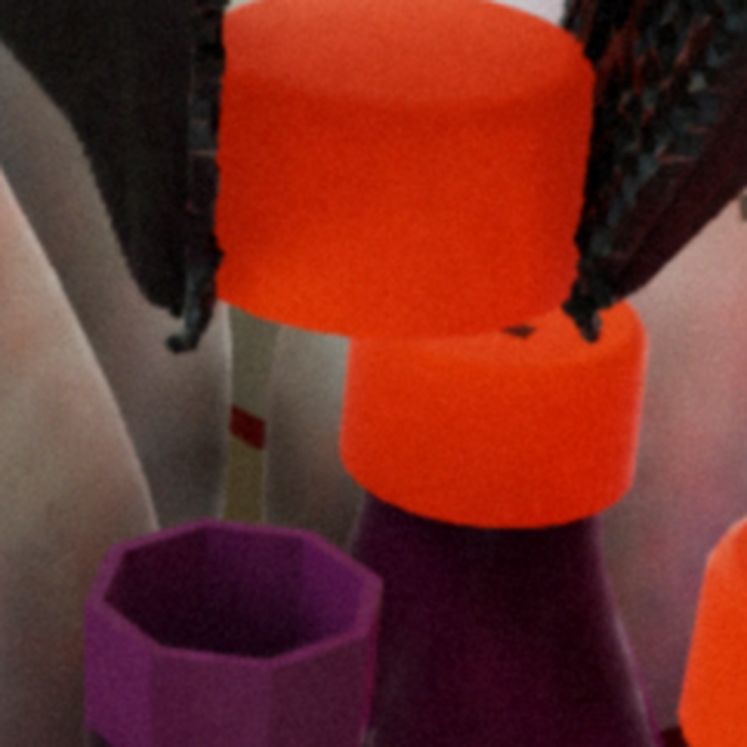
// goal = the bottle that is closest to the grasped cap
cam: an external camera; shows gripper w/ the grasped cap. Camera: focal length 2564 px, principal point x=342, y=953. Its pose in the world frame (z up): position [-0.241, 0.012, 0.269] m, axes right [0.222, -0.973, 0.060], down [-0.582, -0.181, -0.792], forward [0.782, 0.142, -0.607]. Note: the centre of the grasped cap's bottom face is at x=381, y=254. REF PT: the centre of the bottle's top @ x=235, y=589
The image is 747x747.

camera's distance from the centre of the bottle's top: 21.3 cm
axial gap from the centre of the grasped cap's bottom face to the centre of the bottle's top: 29.8 mm
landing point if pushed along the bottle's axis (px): x=356, y=603
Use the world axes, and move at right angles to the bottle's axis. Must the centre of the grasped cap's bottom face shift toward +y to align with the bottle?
yes
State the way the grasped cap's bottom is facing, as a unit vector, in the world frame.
[0.01, -0.01, -1.00]
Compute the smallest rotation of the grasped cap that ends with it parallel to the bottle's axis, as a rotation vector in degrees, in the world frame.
[1, 0, 0]
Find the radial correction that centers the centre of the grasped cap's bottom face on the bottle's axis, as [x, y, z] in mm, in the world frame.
[-1.0, 10.0, 0.0]
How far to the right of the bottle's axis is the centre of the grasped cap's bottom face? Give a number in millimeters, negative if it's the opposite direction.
+10.0
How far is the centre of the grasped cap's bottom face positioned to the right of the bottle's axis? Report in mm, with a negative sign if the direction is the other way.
+10.0
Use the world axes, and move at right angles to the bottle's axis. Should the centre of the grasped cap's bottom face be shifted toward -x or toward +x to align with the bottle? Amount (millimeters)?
-x, 1.0 mm
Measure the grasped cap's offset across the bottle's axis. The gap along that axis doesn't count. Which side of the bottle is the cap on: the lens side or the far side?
the lens side
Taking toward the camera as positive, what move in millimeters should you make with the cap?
-1.1 mm
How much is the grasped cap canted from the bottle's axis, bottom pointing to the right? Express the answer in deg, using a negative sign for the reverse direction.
+1
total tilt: 1 degree
